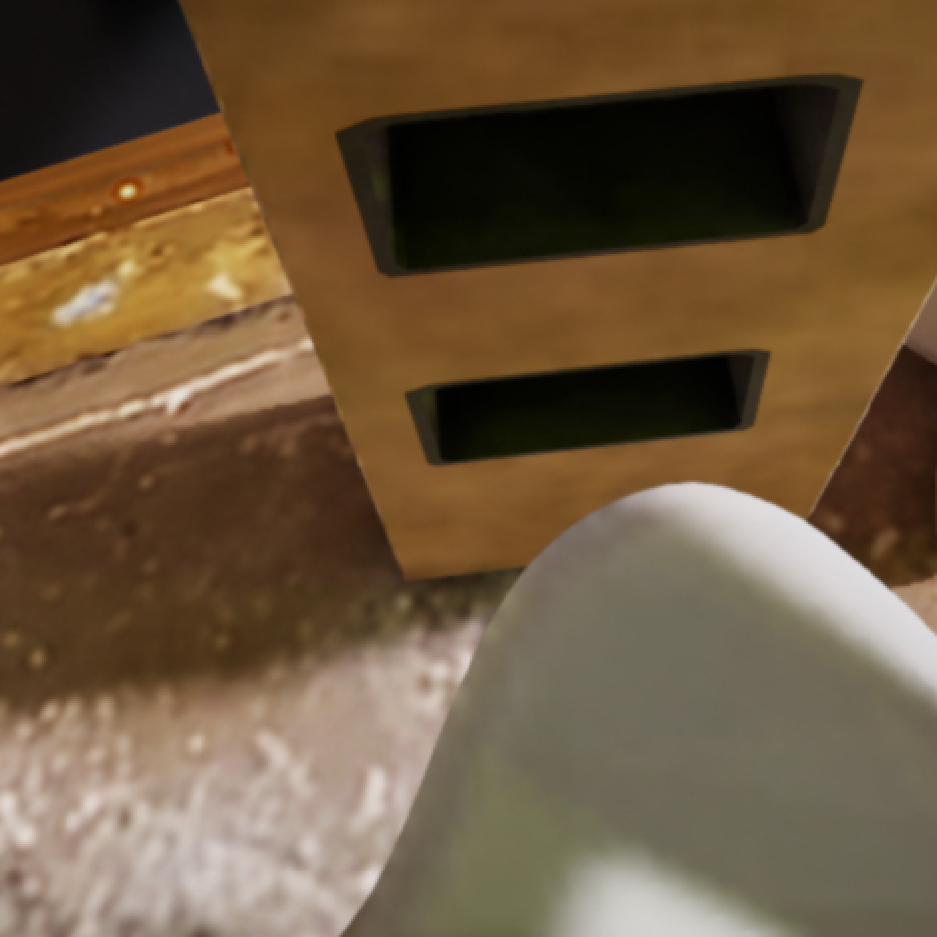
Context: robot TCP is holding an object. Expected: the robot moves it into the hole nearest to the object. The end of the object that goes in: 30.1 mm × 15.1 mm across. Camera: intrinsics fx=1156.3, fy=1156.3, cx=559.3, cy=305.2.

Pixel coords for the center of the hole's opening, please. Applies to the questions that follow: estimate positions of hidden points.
(605, 182)
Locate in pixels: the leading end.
(667, 522)
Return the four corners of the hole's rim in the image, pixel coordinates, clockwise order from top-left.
(357, 126), (854, 78), (805, 228), (392, 271)
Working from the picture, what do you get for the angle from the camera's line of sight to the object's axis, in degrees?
71
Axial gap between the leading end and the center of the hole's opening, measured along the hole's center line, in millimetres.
26.1 mm
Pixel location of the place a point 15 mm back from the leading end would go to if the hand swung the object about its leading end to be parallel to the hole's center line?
(716, 793)
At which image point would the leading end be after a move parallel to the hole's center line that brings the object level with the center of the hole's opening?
(604, 169)
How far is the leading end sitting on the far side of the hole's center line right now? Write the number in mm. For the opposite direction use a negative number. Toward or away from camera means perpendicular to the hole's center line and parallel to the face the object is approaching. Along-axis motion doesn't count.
-1.6
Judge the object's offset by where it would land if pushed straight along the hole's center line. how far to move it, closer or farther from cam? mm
farther, 1.6 mm
